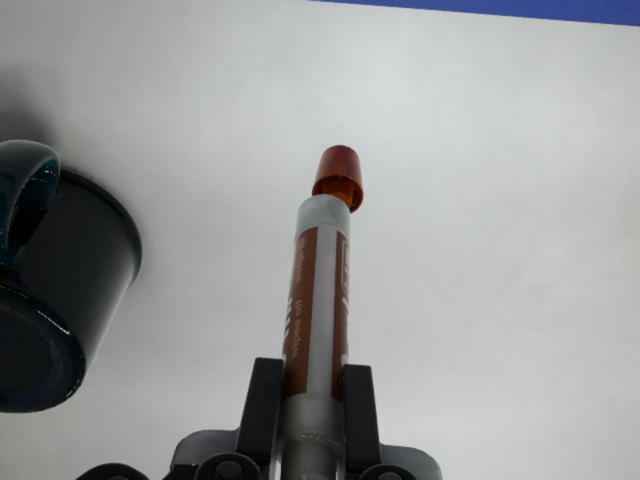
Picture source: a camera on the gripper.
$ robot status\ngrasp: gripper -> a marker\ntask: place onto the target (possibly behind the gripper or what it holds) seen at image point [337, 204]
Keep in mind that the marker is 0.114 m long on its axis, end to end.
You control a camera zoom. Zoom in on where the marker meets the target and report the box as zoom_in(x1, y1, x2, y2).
zoom_in(220, 130, 400, 310)
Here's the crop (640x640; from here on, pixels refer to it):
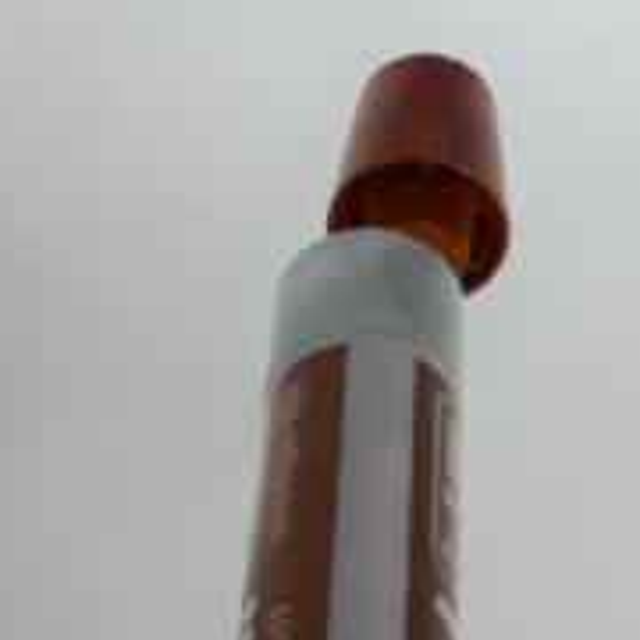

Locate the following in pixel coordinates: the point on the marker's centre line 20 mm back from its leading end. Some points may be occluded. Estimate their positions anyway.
[361, 441]

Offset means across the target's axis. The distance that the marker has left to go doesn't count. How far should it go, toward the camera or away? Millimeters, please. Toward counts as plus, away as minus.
-3 mm

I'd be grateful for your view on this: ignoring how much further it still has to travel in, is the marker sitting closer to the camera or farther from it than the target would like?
closer

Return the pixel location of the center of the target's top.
[416, 263]

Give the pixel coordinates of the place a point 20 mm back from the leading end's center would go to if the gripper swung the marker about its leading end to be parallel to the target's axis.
[358, 440]

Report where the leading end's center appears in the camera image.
[369, 305]

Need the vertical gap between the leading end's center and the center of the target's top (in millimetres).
12

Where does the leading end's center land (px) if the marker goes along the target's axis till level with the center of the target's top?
[375, 231]

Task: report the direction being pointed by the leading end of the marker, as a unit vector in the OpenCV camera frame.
[0.04, -0.61, 0.79]
